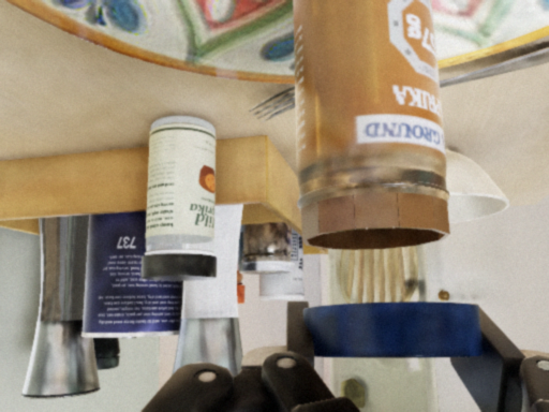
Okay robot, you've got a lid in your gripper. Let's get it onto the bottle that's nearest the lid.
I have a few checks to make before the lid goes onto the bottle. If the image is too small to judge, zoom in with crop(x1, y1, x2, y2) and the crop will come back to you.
crop(239, 102, 549, 412)
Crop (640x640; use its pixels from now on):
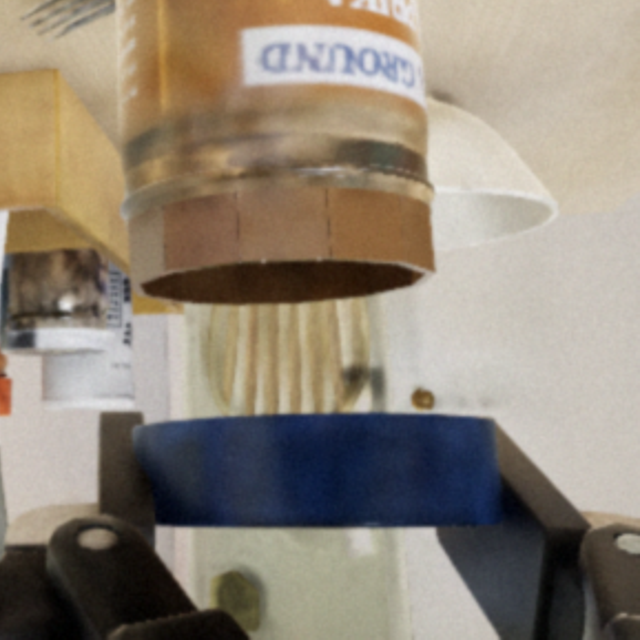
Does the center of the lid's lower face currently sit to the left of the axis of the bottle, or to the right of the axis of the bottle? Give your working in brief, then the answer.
Leading end at (307, 426), bottle at (277, 286)
Gap along the axis ≈ 20.5 mm
Pushed straight on, it lands at (298, 285)
Its miss has a component of 20.8 px right
Scale that way ≈ 6.83 px/mm
Offset = 20.8 / 6.83 = 3.0 mm
=> right
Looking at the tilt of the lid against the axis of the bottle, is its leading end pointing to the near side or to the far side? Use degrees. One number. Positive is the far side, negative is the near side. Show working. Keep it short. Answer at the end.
If it were straight, the lid would be seen about 90° from end-on
It's seen about 86° from end-on
Its rear end leans 90 - 86 = 4° to the near side, so its leading end points to the far side
=> 4
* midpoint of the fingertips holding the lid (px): (285, 463)
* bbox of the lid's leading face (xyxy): [132, 412, 495, 436]
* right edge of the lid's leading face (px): (492, 422)
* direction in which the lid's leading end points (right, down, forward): [-0.01, -0.96, 0.26]
